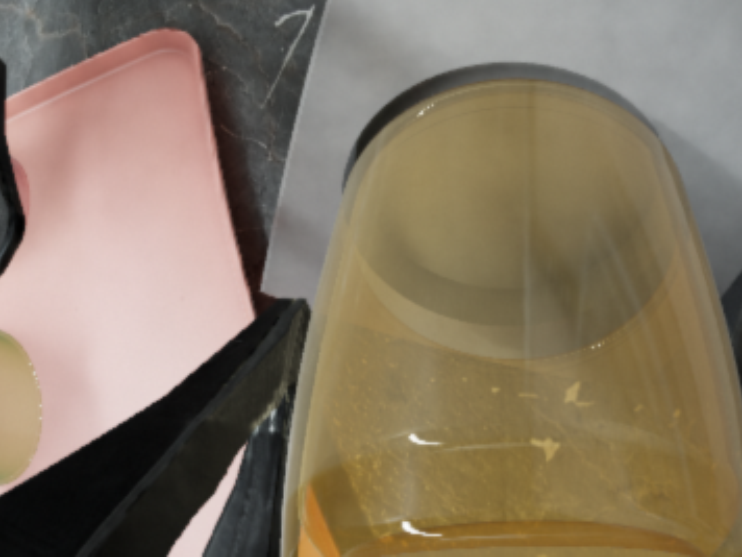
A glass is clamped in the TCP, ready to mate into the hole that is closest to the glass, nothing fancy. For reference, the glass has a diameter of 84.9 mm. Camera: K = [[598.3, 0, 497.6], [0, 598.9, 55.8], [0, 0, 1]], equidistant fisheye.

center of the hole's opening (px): (509, 216)
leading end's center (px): (514, 243)
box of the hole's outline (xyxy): [342, 63, 675, 325]
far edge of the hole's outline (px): (511, 326)
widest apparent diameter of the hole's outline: 334 px
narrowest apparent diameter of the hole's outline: 262 px
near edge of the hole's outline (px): (506, 62)
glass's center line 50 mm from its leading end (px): (518, 401)
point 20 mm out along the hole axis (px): (509, 270)
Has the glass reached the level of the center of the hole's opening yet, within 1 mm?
no
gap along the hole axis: 10.1 mm
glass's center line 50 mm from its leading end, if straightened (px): (518, 419)
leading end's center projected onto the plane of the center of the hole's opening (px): (514, 217)
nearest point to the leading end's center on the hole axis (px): (509, 242)
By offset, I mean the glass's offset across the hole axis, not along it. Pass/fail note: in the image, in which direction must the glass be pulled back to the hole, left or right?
Left
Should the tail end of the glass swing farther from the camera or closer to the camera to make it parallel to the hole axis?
farther
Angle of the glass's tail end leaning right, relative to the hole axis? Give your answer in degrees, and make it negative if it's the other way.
0
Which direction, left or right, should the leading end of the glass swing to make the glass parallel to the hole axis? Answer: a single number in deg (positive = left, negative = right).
0
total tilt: 7°
